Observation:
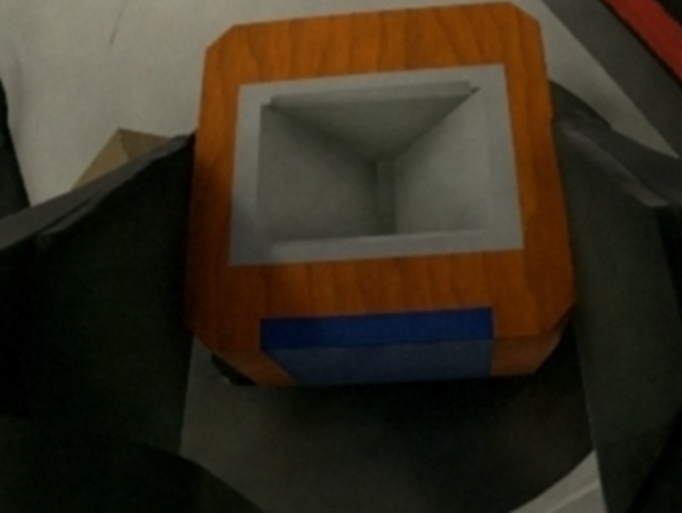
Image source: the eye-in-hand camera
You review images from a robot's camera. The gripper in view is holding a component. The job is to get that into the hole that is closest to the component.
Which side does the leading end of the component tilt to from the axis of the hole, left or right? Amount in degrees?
0°

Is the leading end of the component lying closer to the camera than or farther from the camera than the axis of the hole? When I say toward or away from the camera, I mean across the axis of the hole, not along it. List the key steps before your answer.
Leading end at [390, 230], hole at [370, 252]
Gap along the axis ≈ 10.6 mm
Pushed straight in, it lands at [398, 257]
Its miss has a component of 13.9 px closer to the camera
Scale that way ≈ 3.93 px/mm
Offset = 13.9 / 3.93 = 3.5 mm
Final answer: closer

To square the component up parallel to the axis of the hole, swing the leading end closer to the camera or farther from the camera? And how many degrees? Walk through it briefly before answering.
Leading end at [390, 230]
30 mm back along its center line: [372, 165]
If it were straight, that would be at [361, 136]
The difference has a component of 28.8 px closer to the camera
At about 4.5 px/mm, that's 28.8 / 4.5 = 6.4 mm
Its rear end leans asin(6.4 / 30) = 12° that way, so its leading end points farther from the camera
Final answer: closer, 12°

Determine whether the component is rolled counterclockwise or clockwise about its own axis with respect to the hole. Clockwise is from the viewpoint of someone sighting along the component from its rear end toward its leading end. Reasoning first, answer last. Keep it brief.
Across its leading end, its midline runs from [242, 239] to [543, 220]
Matched to the hole, that would run from [243, 227] to [544, 232]
So it's rolled about 5° counterclockwise
Final answer: counterclockwise
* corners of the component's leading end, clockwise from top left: [249, 109], [527, 88], [558, 371], [237, 387]
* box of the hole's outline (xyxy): [206, 132, 517, 391]
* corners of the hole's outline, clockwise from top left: [258, 143], [516, 132], [517, 391], [206, 383]
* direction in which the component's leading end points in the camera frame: [0.09, 0.41, 0.91]
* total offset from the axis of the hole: 6.5 mm
